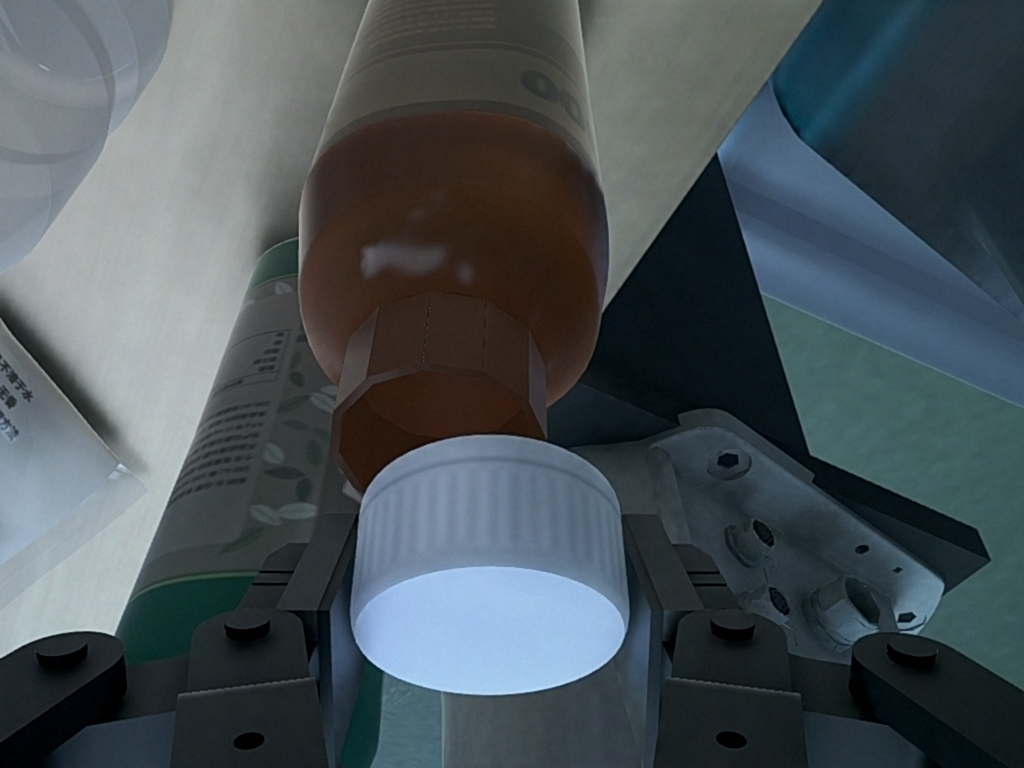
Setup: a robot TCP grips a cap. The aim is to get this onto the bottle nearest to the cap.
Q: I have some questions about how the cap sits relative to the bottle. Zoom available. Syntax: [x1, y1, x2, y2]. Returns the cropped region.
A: [220, 240, 720, 740]
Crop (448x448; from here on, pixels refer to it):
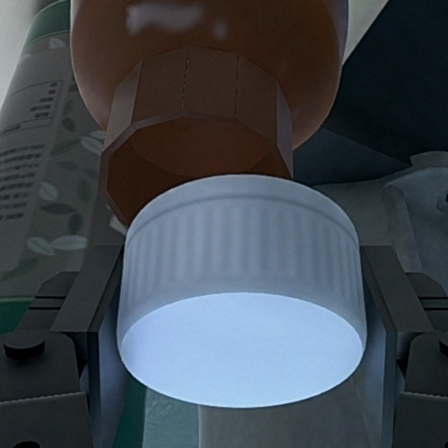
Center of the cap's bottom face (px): (242, 242)
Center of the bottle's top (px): (194, 185)
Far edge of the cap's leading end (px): (235, 301)
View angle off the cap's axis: 56 degrees
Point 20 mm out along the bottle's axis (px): (186, 277)
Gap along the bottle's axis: 6.9 mm
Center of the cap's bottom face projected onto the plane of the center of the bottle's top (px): (243, 212)
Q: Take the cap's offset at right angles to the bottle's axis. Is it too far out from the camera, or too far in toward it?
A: Too far out from the camera, 6.0 mm.
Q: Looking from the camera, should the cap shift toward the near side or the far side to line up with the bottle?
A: Near side
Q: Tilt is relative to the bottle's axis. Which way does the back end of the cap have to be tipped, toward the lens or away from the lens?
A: Toward the lens
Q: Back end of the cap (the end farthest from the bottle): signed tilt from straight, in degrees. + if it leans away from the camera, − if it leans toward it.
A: 7°
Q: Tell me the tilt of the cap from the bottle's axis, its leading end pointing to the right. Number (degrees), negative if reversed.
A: -2
